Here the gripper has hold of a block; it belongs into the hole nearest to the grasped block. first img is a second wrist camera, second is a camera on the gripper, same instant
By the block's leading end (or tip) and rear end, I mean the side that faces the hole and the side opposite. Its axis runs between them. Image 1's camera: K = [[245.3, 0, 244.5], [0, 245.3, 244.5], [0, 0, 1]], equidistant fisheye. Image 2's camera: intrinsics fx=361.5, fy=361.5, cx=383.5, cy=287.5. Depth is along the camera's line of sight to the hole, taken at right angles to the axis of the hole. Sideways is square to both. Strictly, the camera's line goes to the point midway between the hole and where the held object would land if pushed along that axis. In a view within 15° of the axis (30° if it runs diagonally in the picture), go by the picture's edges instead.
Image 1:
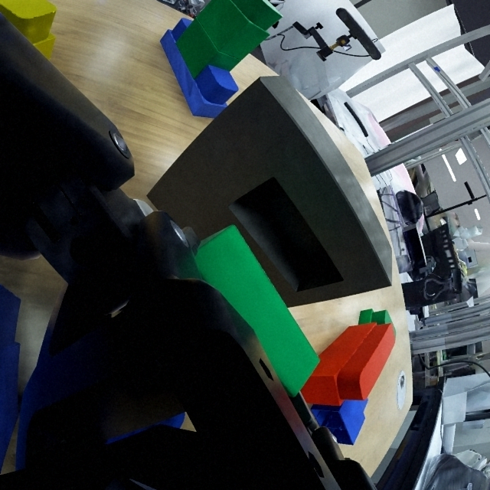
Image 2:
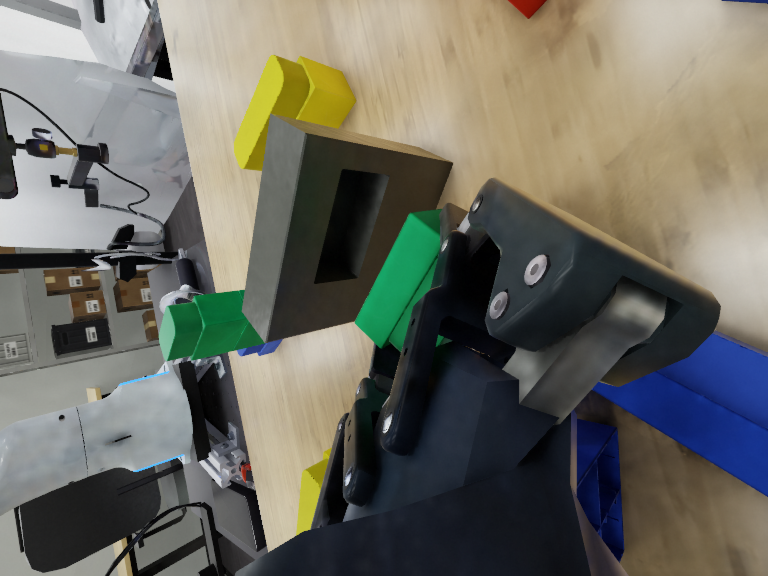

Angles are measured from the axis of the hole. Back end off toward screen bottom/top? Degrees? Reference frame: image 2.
Toward screen bottom, 3°
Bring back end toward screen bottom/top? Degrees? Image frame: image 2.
Toward screen top, 3°
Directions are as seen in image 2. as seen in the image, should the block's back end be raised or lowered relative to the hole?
it should be raised.
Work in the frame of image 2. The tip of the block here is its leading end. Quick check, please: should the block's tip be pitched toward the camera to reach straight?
No
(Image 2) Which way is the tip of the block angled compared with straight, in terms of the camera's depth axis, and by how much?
Toward the camera, 13°
